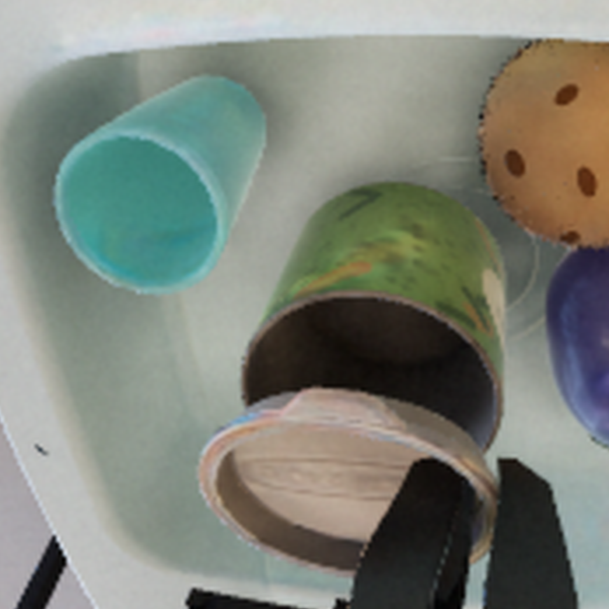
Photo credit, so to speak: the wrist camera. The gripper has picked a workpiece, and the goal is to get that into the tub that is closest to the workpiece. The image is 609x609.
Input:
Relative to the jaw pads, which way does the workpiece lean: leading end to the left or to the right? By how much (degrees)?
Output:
Left, 3°
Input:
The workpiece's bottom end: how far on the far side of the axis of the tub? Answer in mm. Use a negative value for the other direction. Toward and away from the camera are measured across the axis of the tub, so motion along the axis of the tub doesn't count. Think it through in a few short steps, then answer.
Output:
Leading end at [356, 471], tub at [369, 403]
Gap along the axis ≈ 22.1 mm
Pushed straight in, it lands at [371, 404]
Its miss has a component of 0.8 px further from the camera
Scale that way ≈ 3.2 px/mm
Offset = 0.8 / 3.2 = 0.2 mm
Final answer: +0.2
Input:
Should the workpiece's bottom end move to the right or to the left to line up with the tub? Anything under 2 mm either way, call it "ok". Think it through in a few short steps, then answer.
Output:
Leading end at [356, 471], tub at [369, 403]
Gap along the axis ≈ 22.1 mm
Pushed straight in, it lands at [371, 404]
Its miss has a component of 3.0 px to the right
Scale that way ≈ 4.28 px/mm
Offset = 3.0 / 4.28 = 0.7 mm
Final answer: ok
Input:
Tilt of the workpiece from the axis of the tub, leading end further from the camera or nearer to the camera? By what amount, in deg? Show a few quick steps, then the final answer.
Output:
If it were straight, the workpiece would be seen about 47° from end-on
It's seen about 57° from end-on
Its back end leans 57 - 47 = 10° further from the camera, so its leading end points nearer to the camera
Final answer: Nearer, 10°
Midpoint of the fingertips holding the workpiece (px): [486, 495]
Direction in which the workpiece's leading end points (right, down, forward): [0.13, -0.75, 0.65]
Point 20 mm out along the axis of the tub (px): [354, 463]
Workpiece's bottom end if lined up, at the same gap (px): [353, 470]
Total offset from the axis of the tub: 0.7 mm
